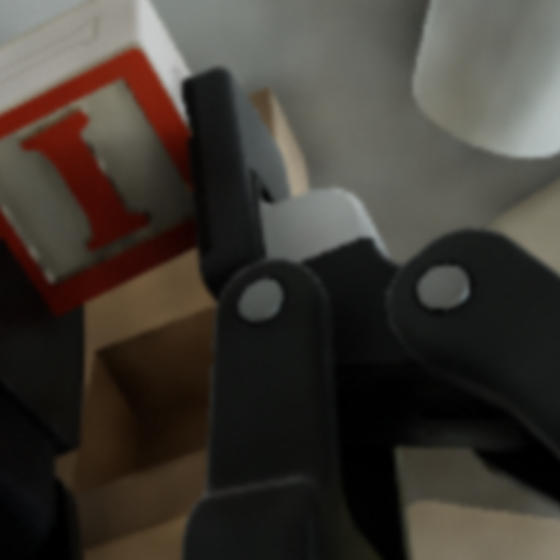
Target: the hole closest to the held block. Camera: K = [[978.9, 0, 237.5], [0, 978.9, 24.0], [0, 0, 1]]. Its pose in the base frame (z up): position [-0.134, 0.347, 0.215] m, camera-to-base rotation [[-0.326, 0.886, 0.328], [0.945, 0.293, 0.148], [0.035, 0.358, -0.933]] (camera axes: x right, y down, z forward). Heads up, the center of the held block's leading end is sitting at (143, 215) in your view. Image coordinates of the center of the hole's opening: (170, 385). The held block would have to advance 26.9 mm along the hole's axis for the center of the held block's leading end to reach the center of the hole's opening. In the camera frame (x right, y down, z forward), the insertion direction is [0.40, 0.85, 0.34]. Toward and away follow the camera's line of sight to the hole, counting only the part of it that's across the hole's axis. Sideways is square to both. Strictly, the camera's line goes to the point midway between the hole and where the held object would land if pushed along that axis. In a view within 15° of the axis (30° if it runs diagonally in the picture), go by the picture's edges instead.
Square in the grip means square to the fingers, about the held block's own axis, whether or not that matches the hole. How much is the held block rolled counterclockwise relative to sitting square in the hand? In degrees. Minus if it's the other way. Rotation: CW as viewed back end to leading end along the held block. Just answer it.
+7
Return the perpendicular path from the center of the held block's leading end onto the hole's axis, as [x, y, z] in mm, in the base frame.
[5.4, -5.9, 4.5]
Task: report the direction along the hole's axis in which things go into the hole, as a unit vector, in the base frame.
[0.74, 0.67, 0.00]
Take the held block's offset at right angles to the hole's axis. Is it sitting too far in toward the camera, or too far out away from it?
Too far out away from it
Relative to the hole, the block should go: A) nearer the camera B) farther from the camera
A
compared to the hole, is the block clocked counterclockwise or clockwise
counterclockwise
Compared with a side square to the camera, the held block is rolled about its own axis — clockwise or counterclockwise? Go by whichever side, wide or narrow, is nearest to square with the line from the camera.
clockwise
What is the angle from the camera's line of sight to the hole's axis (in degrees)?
54°
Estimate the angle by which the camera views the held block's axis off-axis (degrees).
63°
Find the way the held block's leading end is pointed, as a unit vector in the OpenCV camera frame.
[0.44, 0.83, 0.34]
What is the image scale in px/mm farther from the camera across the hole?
3.9
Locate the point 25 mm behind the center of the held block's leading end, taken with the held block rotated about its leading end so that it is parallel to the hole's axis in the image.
(67, 75)
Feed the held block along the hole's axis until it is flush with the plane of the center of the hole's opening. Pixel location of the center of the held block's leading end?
(216, 348)
